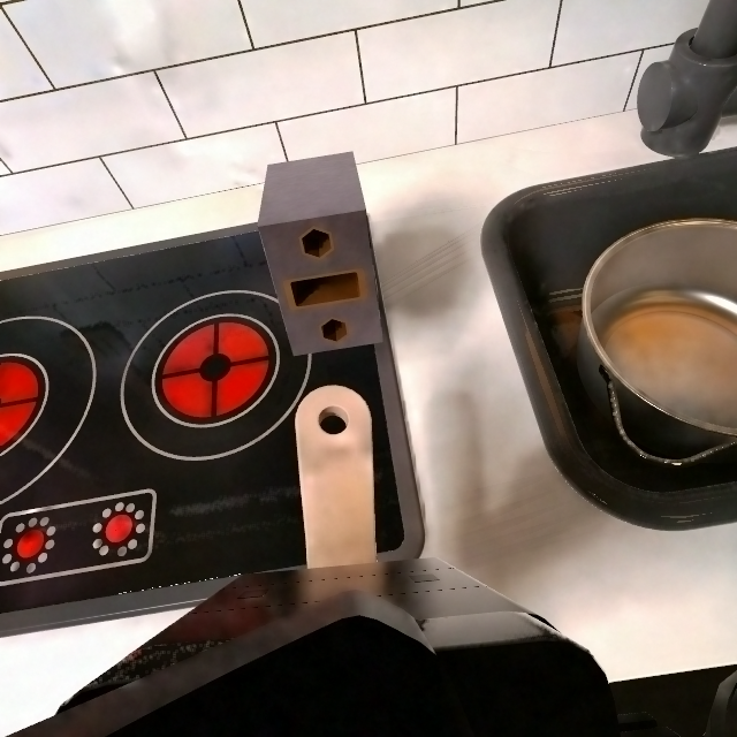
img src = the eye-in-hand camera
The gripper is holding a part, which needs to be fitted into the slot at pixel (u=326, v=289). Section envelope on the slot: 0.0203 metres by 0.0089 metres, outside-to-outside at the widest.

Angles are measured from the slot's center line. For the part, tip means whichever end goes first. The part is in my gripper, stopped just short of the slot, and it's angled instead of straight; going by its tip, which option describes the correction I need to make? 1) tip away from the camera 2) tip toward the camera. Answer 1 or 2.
1
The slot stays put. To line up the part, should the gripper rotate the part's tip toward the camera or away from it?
Rotate the tip 27° away from the camera.
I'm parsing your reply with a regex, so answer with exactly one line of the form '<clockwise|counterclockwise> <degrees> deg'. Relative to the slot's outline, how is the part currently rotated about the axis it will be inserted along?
clockwise 9 deg
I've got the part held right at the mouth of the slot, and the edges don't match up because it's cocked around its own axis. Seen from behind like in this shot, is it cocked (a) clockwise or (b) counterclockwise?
a
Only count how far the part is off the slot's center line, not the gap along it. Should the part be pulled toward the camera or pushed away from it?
pulled
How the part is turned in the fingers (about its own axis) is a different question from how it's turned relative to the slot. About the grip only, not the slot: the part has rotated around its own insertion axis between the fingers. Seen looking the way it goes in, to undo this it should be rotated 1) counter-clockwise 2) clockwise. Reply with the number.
1
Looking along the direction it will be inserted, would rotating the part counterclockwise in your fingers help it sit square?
Yes
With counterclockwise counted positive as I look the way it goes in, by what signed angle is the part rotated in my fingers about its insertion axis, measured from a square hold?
-3°
